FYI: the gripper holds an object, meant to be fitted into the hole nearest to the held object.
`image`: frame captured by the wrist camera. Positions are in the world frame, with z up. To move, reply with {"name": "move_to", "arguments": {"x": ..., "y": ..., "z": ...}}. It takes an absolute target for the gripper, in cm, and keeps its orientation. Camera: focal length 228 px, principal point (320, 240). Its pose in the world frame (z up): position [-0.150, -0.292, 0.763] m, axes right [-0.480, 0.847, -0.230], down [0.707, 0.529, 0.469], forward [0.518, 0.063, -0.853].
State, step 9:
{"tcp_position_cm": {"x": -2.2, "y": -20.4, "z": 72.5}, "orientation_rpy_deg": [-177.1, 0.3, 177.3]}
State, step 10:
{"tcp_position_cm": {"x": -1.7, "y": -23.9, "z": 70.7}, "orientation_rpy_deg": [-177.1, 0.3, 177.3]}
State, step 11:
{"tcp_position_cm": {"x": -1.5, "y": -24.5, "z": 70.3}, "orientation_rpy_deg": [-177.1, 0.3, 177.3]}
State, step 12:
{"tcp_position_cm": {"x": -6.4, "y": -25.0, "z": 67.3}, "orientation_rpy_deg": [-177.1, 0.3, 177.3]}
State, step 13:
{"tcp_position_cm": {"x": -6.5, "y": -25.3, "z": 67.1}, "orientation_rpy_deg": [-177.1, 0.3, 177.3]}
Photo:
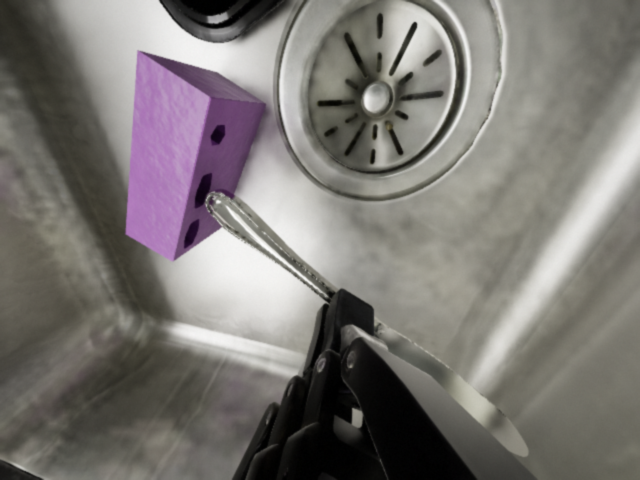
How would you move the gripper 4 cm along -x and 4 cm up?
{"name": "move_to", "arguments": {"x": -10.5, "y": -25.3, "z": 71.1}}
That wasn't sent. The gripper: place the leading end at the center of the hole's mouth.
{"name": "move_to", "arguments": {"x": -6.6, "y": -25.6, "z": 67.2}}
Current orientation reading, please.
[-177.1, 0.3, 177.3]
